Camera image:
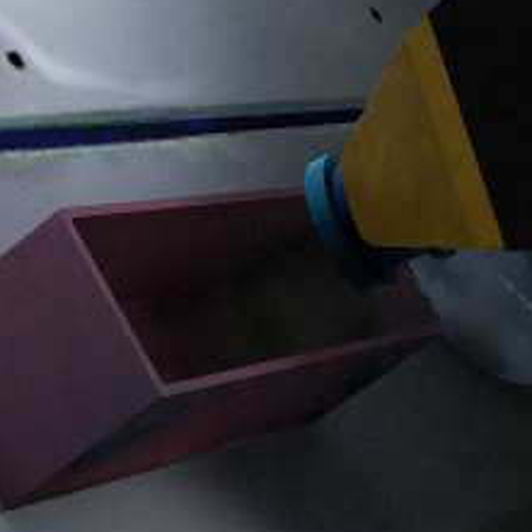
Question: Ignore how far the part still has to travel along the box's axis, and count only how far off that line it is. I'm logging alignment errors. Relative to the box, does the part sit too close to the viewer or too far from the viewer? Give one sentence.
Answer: It sits too far from the viewer.
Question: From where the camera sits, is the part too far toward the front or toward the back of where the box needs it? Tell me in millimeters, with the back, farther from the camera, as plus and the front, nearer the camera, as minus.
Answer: +2.0 mm
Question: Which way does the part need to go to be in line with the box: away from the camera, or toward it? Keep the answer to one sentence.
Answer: It needs to go toward the camera.
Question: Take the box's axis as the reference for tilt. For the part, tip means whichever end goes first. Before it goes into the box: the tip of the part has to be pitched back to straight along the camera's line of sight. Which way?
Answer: Away from the lens
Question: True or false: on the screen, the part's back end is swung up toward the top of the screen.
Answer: False
